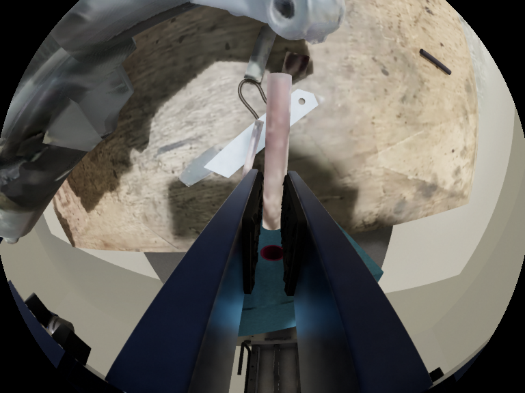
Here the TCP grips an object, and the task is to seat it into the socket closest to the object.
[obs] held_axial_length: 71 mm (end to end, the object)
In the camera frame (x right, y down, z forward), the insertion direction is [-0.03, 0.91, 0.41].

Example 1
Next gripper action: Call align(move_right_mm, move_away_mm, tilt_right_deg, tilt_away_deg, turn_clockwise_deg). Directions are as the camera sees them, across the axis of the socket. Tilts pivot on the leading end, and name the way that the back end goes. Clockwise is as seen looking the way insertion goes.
align(1.6, -5.3, 0, -1, 0)
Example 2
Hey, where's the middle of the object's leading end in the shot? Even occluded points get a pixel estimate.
(272, 225)
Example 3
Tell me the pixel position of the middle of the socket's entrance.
(273, 252)
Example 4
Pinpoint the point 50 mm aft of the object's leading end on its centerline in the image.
(278, 122)
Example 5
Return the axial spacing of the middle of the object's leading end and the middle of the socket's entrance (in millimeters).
13.9 mm
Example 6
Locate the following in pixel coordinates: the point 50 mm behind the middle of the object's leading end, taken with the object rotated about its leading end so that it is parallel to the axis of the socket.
(278, 122)
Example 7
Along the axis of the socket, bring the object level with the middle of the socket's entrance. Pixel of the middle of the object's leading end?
(270, 246)
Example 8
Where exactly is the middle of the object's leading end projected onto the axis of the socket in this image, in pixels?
(275, 231)
